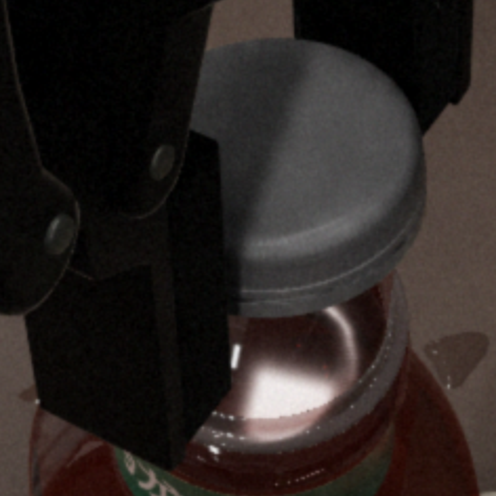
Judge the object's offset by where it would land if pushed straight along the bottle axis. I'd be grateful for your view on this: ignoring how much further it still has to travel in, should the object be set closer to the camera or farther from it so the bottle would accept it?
closer
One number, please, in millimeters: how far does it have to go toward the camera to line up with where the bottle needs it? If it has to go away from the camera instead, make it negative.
+6 mm
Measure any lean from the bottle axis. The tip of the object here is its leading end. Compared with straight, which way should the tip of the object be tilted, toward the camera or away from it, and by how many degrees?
Away from the camera, 10°
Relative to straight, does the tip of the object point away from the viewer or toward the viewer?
toward
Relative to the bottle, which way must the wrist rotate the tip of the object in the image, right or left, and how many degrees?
Left, 5 degrees
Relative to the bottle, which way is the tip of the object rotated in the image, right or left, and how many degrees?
Right, 5 degrees
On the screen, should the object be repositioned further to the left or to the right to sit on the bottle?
It should be repositioned further to the left.
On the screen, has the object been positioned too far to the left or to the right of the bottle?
It has been positioned too far to the right.
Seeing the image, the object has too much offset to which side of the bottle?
The right
